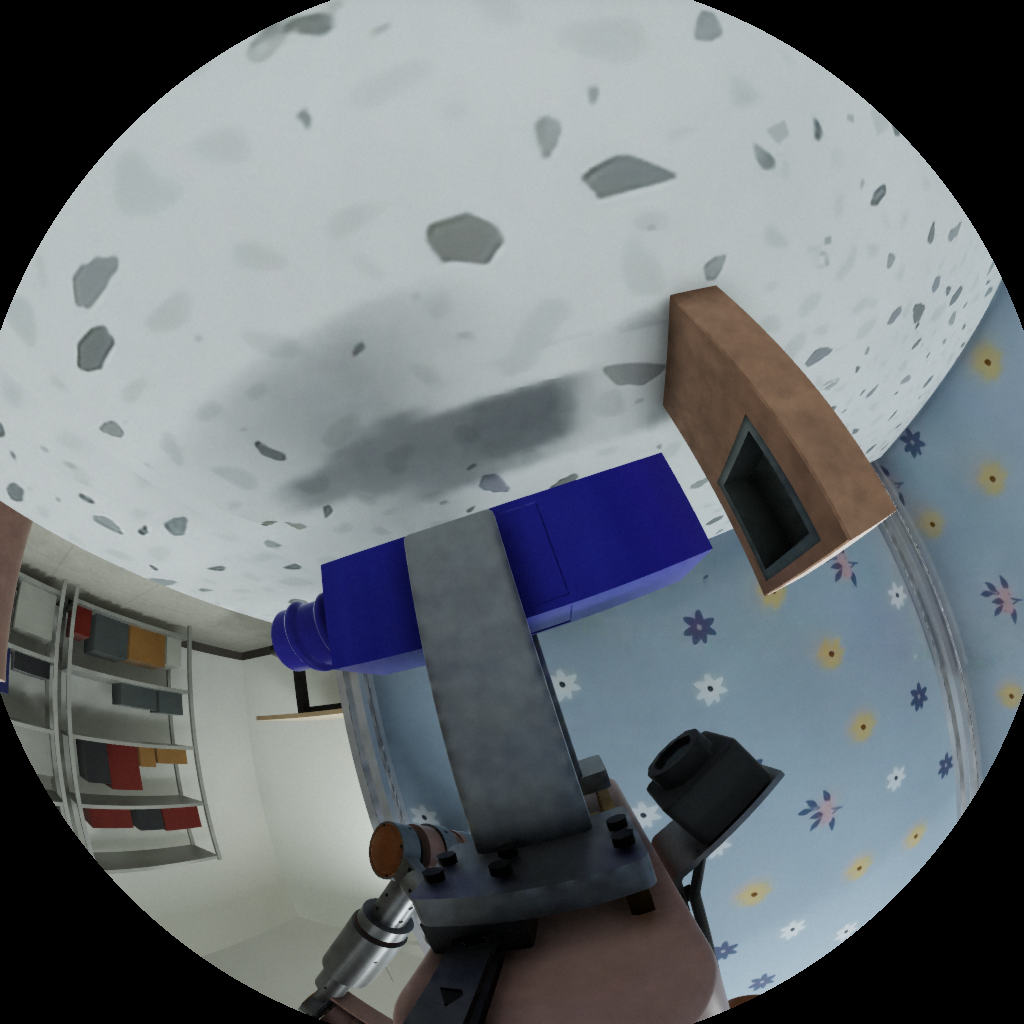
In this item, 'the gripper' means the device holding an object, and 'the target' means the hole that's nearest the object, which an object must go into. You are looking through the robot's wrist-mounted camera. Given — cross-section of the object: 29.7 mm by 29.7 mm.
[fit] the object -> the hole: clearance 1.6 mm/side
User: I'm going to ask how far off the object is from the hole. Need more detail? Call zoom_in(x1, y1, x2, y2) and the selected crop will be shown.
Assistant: zoom_in(330, 210, 920, 800)
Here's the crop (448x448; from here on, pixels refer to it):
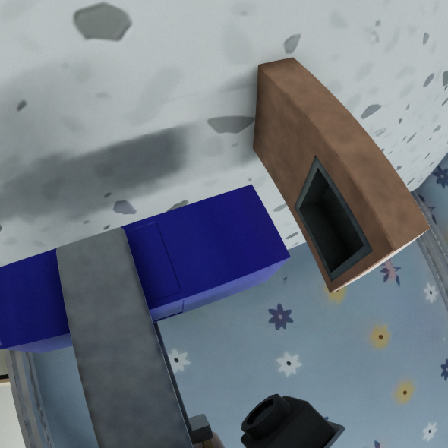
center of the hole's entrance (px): (326, 224)
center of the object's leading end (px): (260, 236)
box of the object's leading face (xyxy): [238, 184, 290, 281]
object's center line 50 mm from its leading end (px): (137, 279)
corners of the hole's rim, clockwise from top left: (317, 167), (363, 245), (330, 273), (298, 209)
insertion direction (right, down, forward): [0.93, -0.34, -0.12]
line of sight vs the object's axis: 67 degrees
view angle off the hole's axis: 61 degrees
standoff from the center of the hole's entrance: 28 mm
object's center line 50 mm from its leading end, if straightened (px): (139, 280)
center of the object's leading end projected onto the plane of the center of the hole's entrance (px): (318, 212)
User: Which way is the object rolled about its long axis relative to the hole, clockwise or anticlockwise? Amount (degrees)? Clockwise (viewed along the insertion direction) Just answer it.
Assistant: clockwise, 1 degree
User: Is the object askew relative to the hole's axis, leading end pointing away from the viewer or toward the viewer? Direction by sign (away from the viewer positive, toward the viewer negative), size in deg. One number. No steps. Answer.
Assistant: 7
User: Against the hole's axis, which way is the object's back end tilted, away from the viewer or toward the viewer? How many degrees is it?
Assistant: toward, 7 degrees
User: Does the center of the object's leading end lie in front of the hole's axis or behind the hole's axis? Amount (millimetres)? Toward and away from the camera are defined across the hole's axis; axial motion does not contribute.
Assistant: behind, 3 mm
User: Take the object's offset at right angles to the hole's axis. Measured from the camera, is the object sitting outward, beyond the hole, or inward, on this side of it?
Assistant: Outward
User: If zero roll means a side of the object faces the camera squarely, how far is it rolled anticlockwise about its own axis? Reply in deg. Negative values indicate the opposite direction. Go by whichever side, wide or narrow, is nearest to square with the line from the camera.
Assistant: 17
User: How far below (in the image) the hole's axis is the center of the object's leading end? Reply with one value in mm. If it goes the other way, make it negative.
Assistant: -6
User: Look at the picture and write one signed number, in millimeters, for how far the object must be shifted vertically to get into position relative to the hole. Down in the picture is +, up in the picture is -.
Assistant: +6 mm
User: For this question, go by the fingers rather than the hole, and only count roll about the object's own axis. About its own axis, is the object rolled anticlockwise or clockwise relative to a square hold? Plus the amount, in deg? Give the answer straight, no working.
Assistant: clockwise, 1 degree
